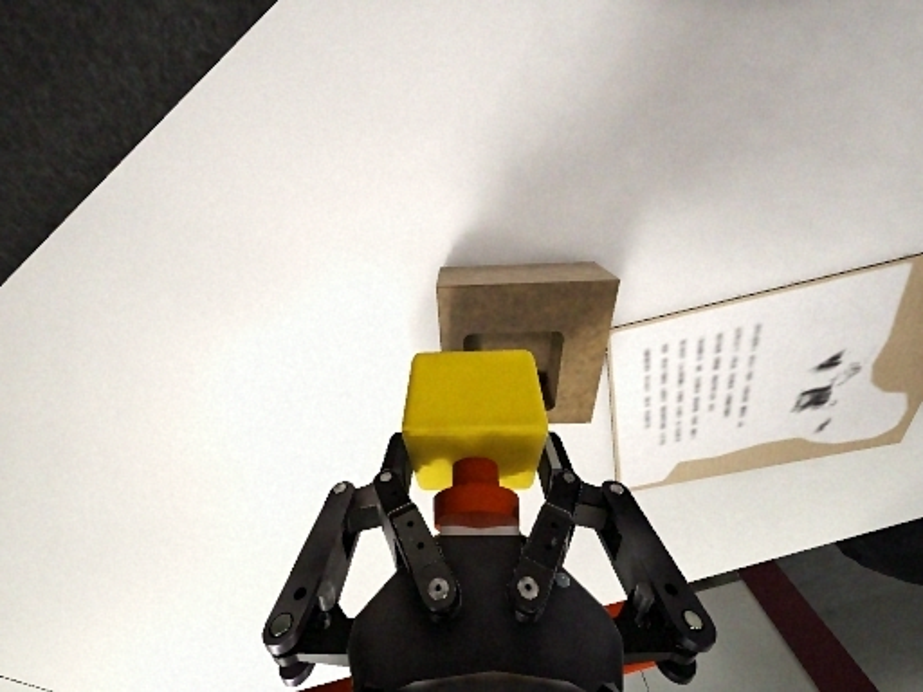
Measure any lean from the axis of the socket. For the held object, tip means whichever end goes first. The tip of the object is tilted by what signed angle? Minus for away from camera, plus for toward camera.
+16°
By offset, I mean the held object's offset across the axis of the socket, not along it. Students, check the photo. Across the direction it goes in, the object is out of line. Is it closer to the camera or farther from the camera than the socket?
Closer
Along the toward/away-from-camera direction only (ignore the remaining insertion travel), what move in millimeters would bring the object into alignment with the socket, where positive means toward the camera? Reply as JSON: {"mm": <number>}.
{"mm": -18.2}
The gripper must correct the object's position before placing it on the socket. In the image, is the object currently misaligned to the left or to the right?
To the left
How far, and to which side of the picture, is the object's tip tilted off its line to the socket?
3° to the right
